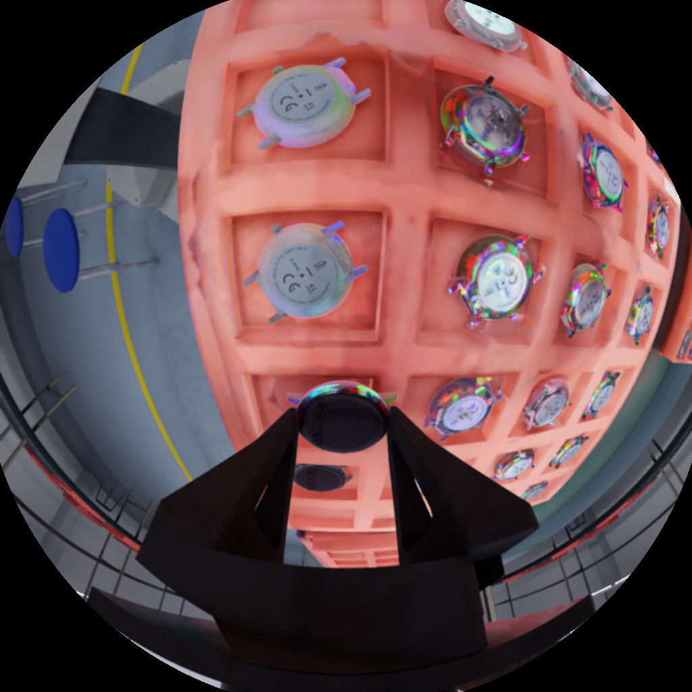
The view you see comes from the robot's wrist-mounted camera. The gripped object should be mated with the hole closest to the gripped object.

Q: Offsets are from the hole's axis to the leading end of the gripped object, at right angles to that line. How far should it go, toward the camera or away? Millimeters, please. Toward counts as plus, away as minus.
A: -19 mm

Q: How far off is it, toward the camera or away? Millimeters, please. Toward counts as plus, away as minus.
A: +19 mm

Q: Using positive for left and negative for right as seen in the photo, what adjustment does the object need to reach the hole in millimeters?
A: +18 mm

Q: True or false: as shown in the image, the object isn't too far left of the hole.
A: True

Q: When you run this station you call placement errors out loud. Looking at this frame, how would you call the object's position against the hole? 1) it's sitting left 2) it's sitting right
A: 2
